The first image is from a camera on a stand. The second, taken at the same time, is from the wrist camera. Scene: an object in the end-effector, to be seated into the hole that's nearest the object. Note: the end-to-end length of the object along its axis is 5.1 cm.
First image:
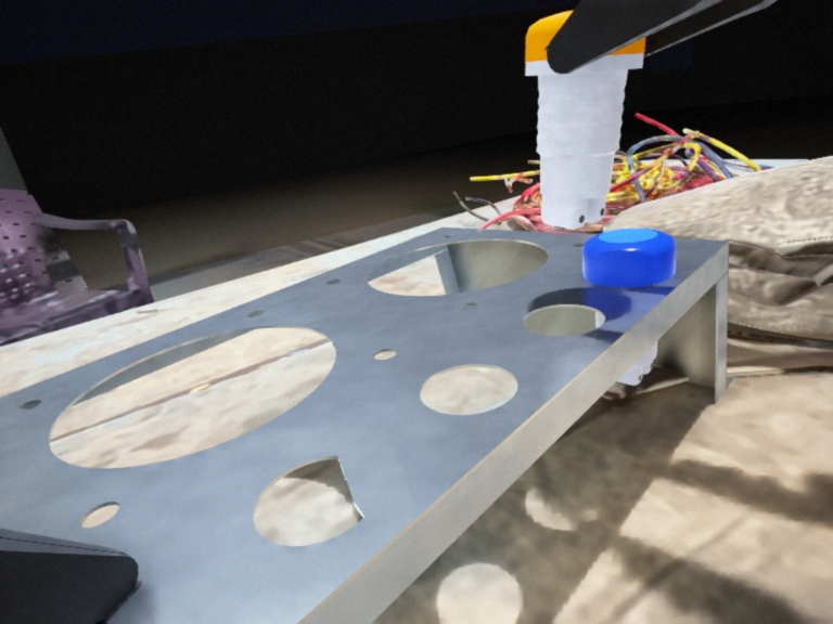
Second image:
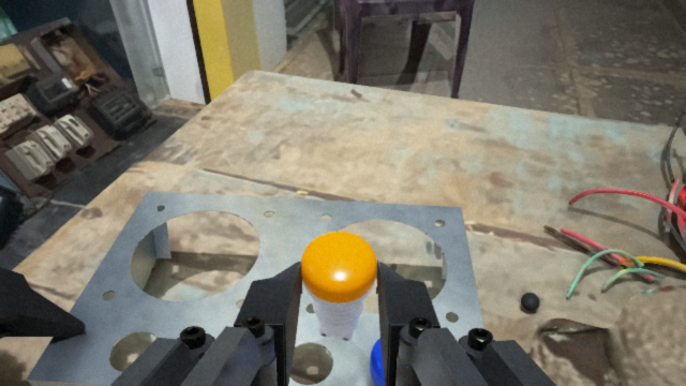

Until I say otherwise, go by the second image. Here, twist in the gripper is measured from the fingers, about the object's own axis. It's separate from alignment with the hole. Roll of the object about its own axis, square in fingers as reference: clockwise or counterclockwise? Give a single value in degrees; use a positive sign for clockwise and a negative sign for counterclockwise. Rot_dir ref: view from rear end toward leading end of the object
11.0

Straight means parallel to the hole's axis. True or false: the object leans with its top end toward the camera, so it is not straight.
True

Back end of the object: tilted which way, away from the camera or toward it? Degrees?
Toward the camera, 6.1°

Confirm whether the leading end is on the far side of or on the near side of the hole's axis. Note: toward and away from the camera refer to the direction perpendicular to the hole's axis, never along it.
far side

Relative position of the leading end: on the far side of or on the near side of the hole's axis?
far side

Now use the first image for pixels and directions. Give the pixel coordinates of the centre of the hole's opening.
(562, 319)

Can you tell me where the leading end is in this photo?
(572, 223)

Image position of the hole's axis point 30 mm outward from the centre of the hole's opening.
(556, 209)

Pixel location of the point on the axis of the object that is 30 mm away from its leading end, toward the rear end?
(579, 106)

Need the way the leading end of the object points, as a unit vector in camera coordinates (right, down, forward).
[0.06, 0.91, 0.41]

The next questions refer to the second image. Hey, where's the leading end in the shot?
(337, 328)

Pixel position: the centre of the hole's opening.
(309, 362)

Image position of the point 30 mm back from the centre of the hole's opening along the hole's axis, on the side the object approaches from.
(306, 322)

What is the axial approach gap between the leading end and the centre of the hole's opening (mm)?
23.0 mm

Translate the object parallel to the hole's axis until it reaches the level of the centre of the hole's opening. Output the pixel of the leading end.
(337, 359)

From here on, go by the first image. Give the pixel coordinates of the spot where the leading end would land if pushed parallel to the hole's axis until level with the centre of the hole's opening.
(575, 301)

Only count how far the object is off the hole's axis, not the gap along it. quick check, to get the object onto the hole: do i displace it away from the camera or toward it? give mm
toward the camera, 12.4 mm

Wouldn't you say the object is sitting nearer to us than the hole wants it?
No
